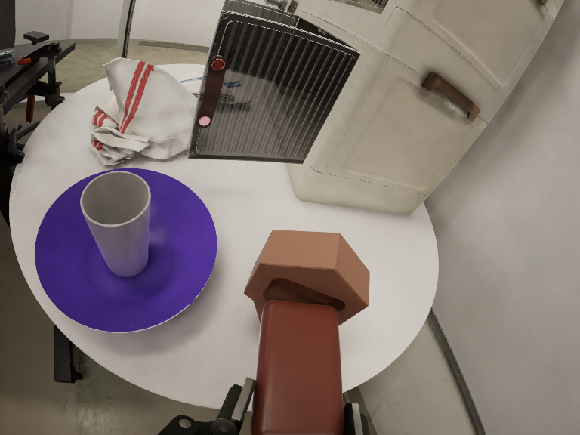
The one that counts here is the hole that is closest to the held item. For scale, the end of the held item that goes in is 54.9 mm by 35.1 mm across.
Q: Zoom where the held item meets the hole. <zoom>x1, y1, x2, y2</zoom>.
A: <zoom>200, 205, 430, 435</zoom>
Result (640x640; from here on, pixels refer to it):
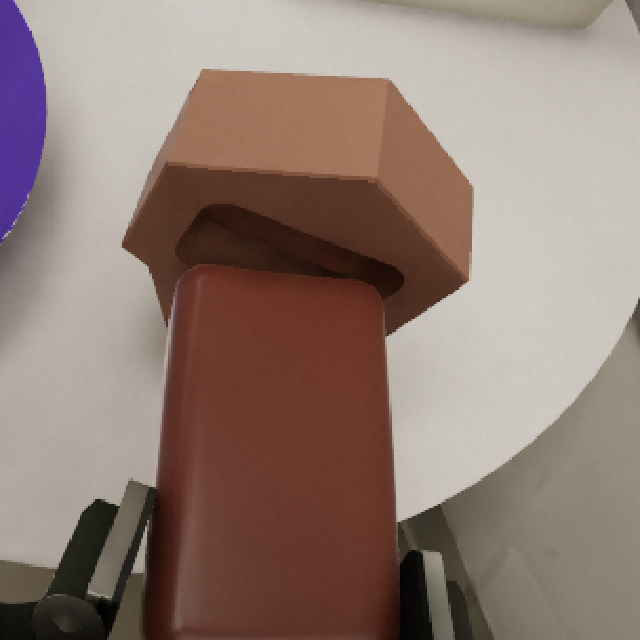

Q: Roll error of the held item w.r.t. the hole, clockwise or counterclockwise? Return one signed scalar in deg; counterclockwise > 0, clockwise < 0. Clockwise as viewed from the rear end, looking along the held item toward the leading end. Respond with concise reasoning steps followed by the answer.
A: Across its leading end, its midline runs from (187,283) to (358,301)
Matched to the hole, that would run from (191,274) to (351,308)
So it's rolled about 12° counterclockwise
Answer: +12

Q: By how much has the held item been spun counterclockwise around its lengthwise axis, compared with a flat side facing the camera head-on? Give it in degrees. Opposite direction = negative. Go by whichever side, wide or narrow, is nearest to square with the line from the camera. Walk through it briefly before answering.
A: Across its leading end, its midline runs from (187,283) to (358,301)
Square to the camera, that would run from (187,290) to (361,293)
So it's rolled about 11° clockwise
Answer: -11

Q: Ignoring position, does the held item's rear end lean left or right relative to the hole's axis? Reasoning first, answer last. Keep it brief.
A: Leading end at (274,293)
50 mm back along its center line: (269,467)
If it were straight, that would be at (232,463)
The difference has a component of 37.1 px right
At about 4.15 px/mm, that's 37.1 / 4.15 = 8.9 mm
Its rear end leans asin(8.9 / 50) = 10° that way, so its leading end points left
Answer: right

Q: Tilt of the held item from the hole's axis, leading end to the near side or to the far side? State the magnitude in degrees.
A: far side, 1°

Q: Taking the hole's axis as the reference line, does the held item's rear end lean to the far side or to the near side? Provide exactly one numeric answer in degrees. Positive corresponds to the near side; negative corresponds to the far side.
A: +1
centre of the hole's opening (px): (287,268)
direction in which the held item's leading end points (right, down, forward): [0.04, -0.66, 0.75]
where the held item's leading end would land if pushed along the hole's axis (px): (279,270)
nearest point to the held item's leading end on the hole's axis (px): (281,291)
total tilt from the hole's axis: 10°
